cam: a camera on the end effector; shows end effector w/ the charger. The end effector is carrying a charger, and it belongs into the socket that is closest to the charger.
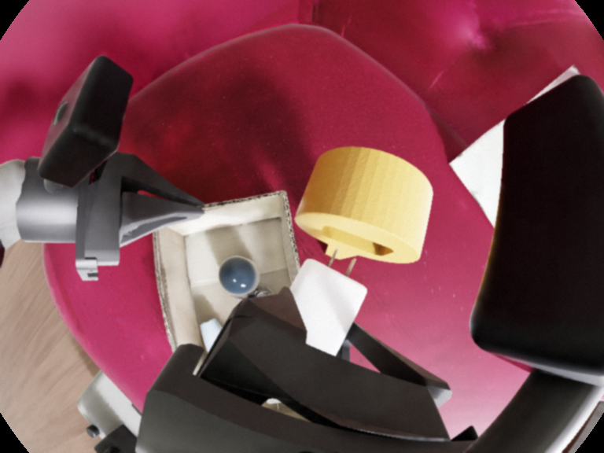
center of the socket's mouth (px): (355, 242)
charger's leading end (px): (345, 254)
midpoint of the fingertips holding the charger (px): (313, 311)
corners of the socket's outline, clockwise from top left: (324, 224), (397, 251), (379, 256), (319, 234)
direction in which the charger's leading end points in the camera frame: [0.47, -0.82, 0.34]
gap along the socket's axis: 9.6 mm
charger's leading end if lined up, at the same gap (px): (351, 256)
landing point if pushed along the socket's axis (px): (350, 240)
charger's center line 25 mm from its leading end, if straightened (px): (332, 292)
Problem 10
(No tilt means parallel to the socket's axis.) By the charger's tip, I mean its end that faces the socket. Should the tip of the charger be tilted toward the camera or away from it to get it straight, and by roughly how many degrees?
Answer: Toward the camera, 9°
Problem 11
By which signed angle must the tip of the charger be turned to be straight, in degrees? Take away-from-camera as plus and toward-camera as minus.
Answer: -9°
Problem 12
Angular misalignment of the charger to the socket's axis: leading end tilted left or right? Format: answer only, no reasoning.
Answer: right
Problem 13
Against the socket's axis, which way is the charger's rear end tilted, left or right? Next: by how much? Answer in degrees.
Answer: 7° left
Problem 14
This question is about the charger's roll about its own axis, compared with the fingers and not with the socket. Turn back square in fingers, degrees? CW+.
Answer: +12°
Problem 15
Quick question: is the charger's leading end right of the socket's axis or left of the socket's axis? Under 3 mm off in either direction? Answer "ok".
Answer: left
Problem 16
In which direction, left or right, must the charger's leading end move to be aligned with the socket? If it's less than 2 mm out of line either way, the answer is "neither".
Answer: right
